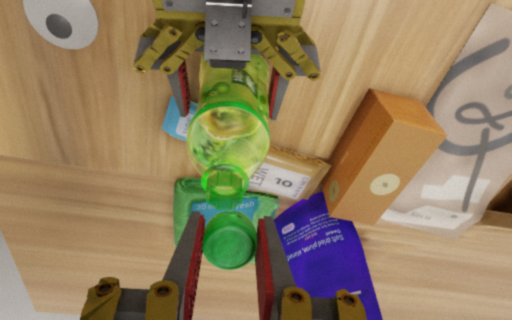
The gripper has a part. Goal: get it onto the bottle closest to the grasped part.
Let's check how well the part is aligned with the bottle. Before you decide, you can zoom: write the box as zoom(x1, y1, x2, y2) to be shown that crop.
zoom(190, 150, 310, 270)
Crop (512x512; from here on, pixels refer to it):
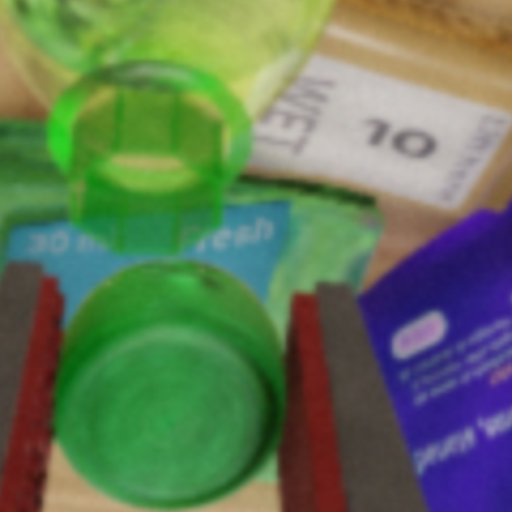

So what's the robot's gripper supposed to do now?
Tilt the part's back end 20.4° further from the camera, pivoting on its leading end. Shift the part 4.8 mm to the left. Then slide it straight on.
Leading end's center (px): (171, 349)
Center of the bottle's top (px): (146, 204)
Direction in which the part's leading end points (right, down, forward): [-0.06, -0.34, 0.94]
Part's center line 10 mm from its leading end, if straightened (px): (168, 411)
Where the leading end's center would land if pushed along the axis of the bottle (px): (178, 207)
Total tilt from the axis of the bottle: 20.4°
